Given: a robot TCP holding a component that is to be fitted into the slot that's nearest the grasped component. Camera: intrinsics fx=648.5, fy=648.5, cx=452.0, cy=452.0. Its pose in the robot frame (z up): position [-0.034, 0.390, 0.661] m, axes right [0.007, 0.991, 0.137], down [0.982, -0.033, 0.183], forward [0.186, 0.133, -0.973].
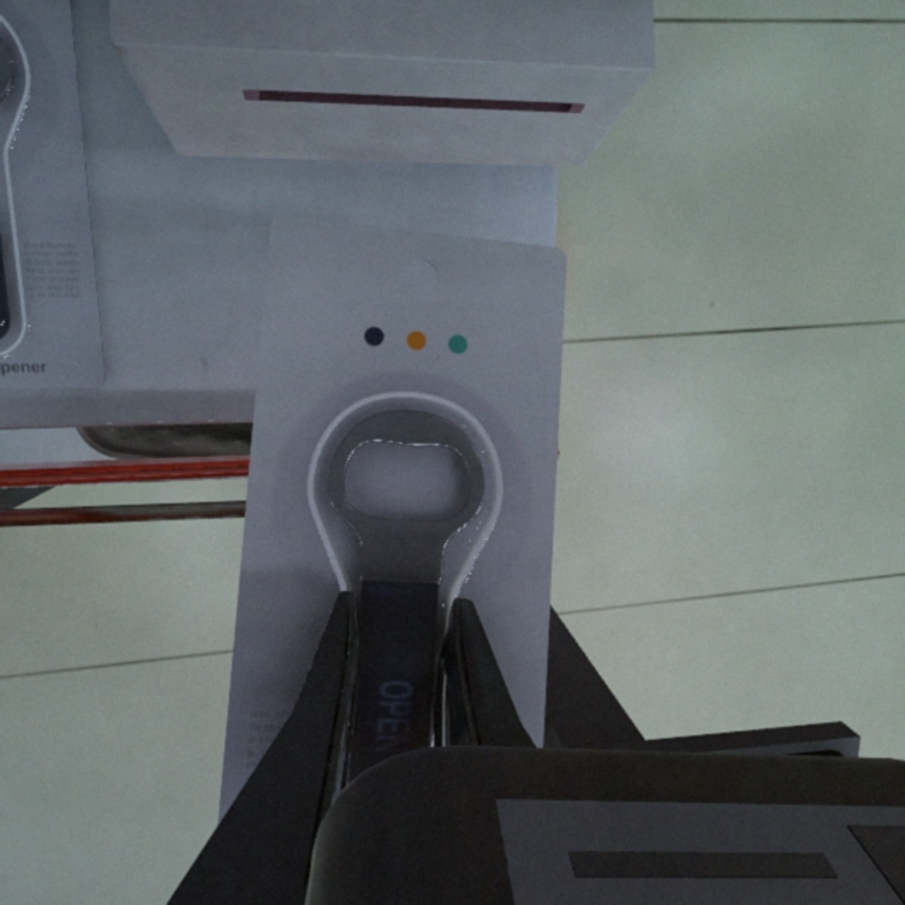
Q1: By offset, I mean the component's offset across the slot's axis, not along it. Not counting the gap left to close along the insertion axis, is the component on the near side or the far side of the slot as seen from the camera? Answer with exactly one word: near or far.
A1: far
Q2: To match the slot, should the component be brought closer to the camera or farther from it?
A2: Closer
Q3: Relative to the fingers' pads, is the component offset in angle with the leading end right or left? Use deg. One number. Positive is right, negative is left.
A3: 0
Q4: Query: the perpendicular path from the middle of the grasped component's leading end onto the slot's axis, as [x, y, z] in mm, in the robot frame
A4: [-0.5, -0.2, 2.4]
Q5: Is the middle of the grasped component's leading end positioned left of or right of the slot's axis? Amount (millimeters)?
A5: 0 mm
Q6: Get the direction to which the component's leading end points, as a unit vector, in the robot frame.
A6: [-0.96, 0.10, -0.26]
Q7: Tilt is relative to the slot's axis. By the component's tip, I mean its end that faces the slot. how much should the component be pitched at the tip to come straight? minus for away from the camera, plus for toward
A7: +4°
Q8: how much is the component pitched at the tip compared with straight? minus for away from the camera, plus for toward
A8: -4°
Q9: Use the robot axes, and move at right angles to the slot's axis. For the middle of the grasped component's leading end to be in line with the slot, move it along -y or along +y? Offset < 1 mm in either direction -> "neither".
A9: neither
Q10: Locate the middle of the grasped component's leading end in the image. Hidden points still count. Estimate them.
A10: [423, 232]
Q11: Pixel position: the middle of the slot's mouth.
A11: [419, 101]
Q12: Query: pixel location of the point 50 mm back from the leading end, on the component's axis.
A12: [409, 436]
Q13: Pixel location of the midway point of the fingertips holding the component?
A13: [399, 615]
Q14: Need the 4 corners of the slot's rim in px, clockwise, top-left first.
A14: [256, 90], [573, 103], [568, 112], [259, 100]
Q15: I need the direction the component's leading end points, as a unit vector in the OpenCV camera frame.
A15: [0.06, -0.99, 0.09]
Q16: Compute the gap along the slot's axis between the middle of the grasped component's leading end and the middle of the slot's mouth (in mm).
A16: 31 mm
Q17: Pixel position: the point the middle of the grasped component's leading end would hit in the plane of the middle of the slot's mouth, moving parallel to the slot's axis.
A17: [419, 107]
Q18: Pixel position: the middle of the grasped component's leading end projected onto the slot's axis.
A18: [423, 228]
